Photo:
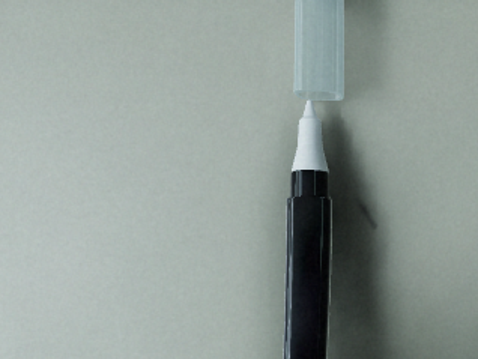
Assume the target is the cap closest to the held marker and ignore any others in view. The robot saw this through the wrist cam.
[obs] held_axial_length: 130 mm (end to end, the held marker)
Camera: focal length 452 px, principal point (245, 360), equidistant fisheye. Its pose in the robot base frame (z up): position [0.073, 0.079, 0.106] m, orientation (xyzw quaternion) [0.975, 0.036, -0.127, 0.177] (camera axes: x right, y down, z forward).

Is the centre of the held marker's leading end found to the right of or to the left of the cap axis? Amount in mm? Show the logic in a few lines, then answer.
Leading end at (309, 99), cap at (319, 95)
Gap along the axis ≈ 0.5 mm
Pushed straight in, it lands at (309, 97)
Its miss has a component of 9.2 px to the left
Scale that way ≈ 4.58 px/mm
Offset = 9.2 / 4.58 = 2.0 mm
Final answer: 2.0 mm left
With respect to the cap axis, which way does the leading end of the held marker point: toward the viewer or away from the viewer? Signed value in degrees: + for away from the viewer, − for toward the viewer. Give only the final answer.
+8
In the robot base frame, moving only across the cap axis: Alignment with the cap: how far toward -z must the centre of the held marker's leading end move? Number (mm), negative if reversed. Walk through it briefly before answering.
Move to the right ≈ 2.0 mm, along [0.99, 0.00, -0.12]
Move away from the viewer ≈ -2.1 mm, along [-0.12, 0.01, -0.99]
z: 2.0 × -0.12 + -2.1 × -0.99 = 1.8 mm
Final answer: -1.8
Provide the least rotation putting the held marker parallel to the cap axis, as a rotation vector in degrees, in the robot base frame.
[8, 0, -3]
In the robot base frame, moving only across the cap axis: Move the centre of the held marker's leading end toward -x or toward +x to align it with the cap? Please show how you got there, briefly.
Move to the right ≈ 2.0 mm, along [0.99, 0.00, -0.12]
Move away from the viewer ≈ -2.1 mm, along [-0.12, 0.01, -0.99]
x: 2.0 × 0.99 + -2.1 × -0.12 = 2.2 mm
Final answer: +x
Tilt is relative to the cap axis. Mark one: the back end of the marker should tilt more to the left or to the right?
left
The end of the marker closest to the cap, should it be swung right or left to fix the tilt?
It should be swung right.
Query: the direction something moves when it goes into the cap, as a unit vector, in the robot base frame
[0.00, 1.00, 0.01]
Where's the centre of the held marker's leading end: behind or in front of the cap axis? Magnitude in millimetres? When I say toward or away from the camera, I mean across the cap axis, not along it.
2.1 mm behind
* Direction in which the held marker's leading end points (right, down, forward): [0.01, -0.97, -0.23]
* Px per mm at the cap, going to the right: 4.6
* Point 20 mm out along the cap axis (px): (316, 183)
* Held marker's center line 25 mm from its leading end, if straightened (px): (306, 207)
